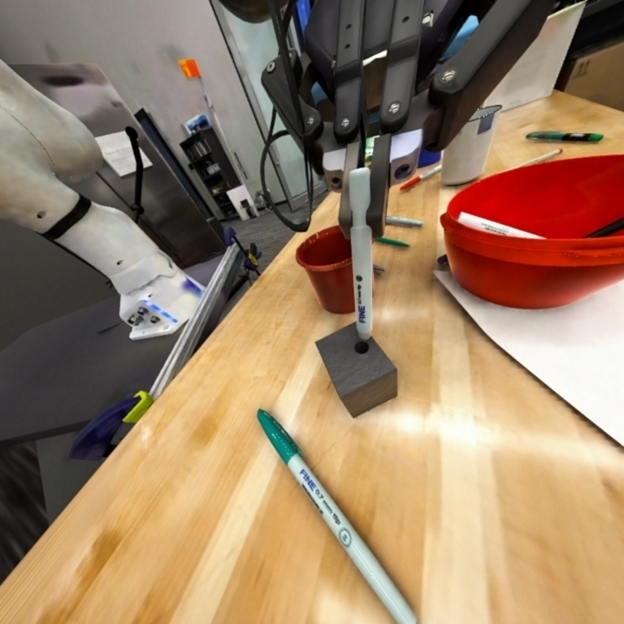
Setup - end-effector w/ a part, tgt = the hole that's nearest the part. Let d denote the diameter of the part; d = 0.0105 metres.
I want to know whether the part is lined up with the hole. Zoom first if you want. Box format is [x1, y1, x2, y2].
[310, 280, 410, 380]
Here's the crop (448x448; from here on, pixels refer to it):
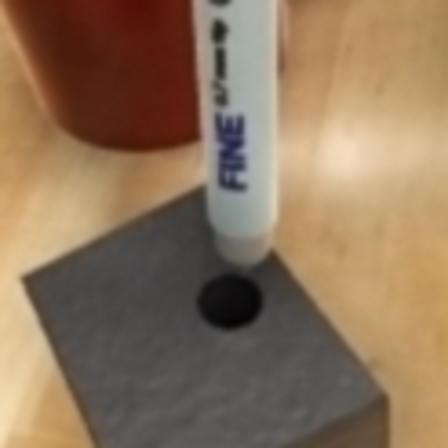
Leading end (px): [244, 274]
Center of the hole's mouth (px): [229, 301]
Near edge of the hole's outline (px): [236, 329]
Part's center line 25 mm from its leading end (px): [240, 167]
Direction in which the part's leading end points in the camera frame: [0.20, 0.75, 0.63]
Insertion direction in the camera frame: [0.32, 0.66, 0.68]
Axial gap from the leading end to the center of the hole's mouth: 1.4 mm
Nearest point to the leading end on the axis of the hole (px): [228, 296]
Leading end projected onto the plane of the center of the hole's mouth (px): [245, 278]
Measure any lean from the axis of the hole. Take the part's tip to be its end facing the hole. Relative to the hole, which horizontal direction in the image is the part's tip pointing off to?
Left
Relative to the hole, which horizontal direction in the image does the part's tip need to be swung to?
Right
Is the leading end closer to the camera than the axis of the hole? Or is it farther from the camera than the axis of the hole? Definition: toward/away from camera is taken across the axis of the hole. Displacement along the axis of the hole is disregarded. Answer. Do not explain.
Farther
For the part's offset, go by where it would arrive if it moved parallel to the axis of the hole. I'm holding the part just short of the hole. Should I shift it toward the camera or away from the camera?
I should shift it toward the camera.
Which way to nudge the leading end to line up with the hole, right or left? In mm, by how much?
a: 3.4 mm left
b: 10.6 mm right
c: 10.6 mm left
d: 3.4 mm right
a
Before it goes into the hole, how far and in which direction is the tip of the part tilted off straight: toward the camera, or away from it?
6° toward the camera
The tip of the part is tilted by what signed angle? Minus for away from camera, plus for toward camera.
+6°
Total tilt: 9 deg
